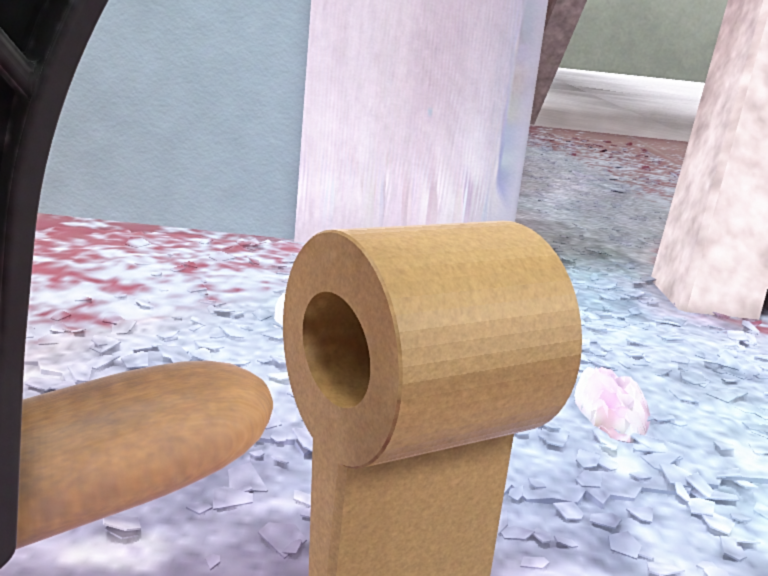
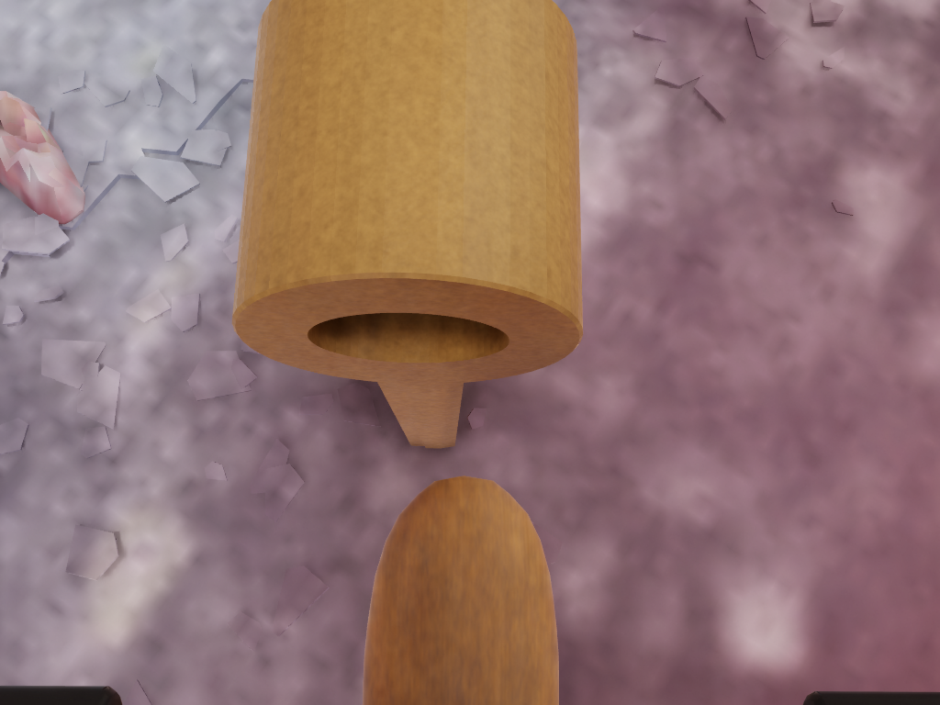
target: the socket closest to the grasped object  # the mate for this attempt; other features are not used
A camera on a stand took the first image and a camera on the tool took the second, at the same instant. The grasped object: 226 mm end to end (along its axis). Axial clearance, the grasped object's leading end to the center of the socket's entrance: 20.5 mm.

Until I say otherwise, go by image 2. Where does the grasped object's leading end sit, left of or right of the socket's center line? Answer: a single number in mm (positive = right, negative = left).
9.1
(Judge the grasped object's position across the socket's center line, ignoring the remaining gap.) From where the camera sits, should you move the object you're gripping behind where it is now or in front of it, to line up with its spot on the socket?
In front
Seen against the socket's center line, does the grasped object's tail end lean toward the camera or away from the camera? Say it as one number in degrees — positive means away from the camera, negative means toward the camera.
9
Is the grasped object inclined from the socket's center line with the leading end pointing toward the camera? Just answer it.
Yes
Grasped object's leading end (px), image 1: [267, 393]
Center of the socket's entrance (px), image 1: [334, 349]
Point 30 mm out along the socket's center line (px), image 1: [207, 366]
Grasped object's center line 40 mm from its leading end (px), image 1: [68, 456]
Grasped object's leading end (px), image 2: [464, 475]
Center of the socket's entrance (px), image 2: [409, 339]
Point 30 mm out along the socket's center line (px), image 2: [402, 534]
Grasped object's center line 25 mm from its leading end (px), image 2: [462, 643]
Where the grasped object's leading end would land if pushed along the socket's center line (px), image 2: [466, 348]
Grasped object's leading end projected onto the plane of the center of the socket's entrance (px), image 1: [352, 379]
